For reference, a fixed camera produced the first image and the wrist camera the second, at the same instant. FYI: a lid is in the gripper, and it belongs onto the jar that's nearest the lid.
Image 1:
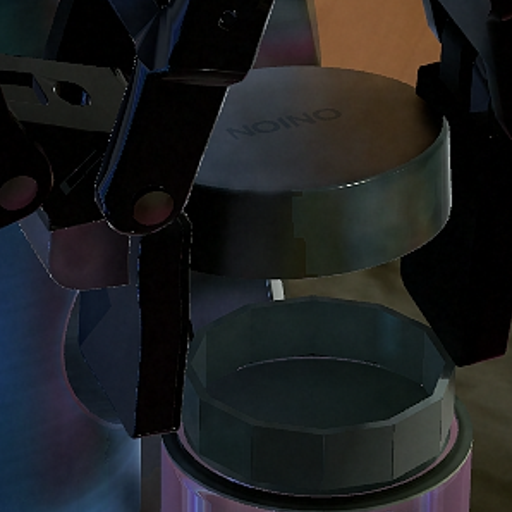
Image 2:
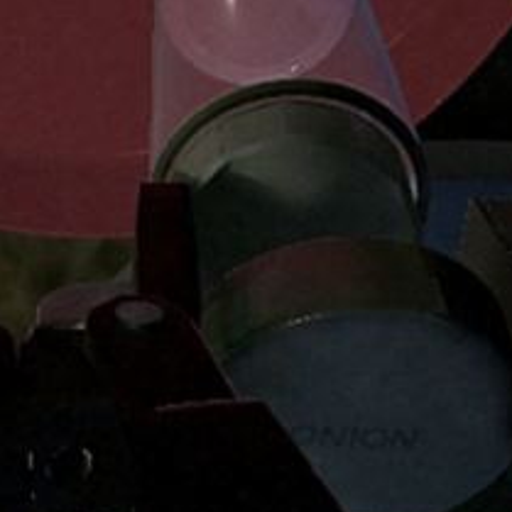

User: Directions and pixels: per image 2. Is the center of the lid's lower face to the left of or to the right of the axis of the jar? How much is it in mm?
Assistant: Right, 3.3 mm

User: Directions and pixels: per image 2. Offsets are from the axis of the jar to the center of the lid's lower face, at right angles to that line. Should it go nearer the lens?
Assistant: Yes

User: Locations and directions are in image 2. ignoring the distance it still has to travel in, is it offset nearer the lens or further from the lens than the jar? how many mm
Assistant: further from the lens, 2.8 mm

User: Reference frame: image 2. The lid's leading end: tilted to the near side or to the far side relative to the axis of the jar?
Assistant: Near side

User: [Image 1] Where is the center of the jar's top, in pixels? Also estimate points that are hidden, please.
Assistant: (318, 362)

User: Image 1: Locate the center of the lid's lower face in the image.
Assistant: (289, 212)

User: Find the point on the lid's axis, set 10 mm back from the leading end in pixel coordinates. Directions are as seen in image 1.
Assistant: (286, 143)

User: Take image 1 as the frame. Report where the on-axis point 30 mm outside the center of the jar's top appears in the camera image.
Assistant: (323, 168)

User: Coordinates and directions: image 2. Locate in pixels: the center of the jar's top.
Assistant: (293, 242)

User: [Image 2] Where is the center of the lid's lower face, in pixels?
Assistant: (337, 358)

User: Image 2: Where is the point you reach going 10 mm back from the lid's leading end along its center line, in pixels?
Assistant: (348, 418)

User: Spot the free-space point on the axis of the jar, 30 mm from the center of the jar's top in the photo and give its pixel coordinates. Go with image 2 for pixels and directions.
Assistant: (314, 382)

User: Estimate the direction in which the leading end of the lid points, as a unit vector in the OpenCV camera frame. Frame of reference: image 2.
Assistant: [0.01, -0.63, 0.78]

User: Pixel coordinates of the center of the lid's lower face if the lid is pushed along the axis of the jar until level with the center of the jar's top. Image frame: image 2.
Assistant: (318, 253)

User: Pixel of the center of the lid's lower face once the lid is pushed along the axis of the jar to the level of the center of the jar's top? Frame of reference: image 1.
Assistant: (287, 361)
